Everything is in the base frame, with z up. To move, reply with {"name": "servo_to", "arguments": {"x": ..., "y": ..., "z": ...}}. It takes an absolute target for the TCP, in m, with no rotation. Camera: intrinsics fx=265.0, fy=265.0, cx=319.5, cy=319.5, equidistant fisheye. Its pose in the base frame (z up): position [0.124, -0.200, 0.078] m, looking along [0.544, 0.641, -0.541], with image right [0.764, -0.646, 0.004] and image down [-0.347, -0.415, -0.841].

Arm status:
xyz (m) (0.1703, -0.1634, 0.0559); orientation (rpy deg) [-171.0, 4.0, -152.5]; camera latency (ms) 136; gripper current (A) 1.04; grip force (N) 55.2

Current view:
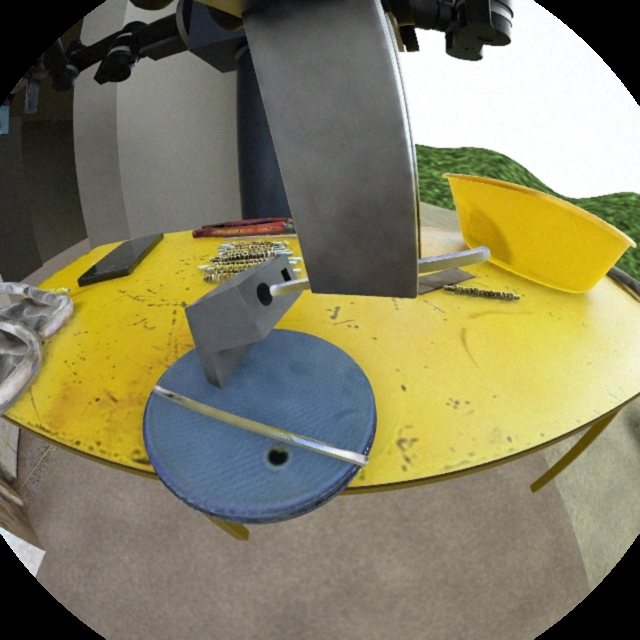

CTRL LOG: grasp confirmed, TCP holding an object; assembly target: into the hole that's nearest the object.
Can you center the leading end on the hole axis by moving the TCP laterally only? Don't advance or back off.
{"name": "servo_to", "arguments": {"x": 0.1726, "y": -0.1621, "z": 0.0551}}
